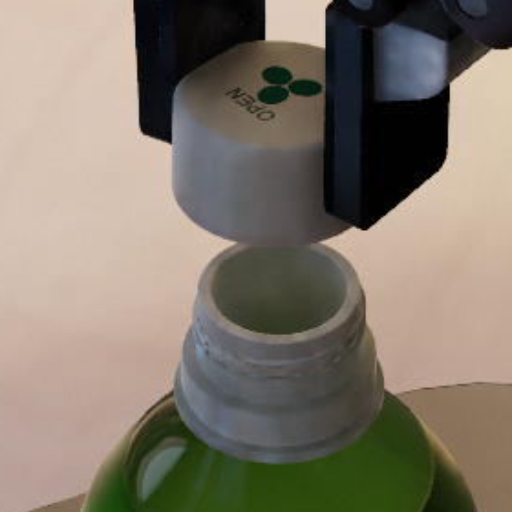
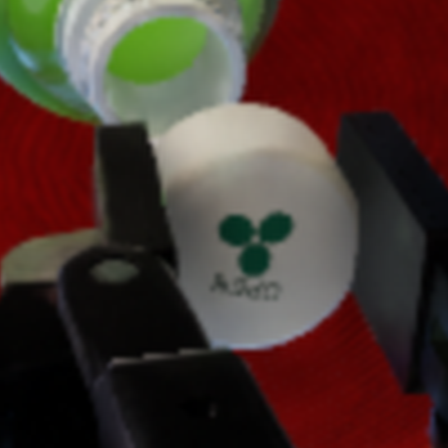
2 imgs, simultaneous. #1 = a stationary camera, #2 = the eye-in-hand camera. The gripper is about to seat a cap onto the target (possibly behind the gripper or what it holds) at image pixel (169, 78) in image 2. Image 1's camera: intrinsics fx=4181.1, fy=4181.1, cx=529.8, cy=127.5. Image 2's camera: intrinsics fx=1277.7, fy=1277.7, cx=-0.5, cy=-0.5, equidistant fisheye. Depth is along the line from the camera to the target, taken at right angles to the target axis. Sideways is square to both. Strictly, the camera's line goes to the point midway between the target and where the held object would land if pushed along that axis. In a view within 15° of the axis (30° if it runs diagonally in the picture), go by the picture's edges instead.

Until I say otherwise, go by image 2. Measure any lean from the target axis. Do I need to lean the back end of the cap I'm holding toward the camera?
No.
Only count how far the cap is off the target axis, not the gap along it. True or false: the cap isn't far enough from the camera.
False
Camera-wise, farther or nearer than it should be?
Farther
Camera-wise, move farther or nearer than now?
Nearer
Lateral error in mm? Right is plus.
2 mm
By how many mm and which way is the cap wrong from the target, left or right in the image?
2 mm right
